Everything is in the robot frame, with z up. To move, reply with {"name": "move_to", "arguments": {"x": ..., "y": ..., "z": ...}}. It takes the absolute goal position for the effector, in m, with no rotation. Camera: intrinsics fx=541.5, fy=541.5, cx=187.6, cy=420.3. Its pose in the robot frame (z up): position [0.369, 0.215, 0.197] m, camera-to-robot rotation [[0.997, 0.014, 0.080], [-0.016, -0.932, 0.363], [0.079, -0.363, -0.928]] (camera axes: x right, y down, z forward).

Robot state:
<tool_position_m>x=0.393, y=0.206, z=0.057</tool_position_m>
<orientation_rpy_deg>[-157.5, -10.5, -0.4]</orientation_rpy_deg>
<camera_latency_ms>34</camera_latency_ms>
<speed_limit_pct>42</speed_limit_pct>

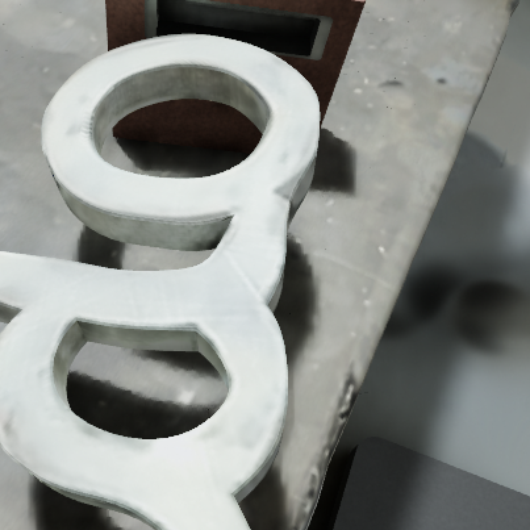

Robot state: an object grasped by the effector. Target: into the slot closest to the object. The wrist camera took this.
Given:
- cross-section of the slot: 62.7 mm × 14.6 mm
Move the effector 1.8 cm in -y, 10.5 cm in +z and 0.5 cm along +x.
{"name": "move_to", "arguments": {"x": 0.398, "y": 0.188, "z": 0.162}}
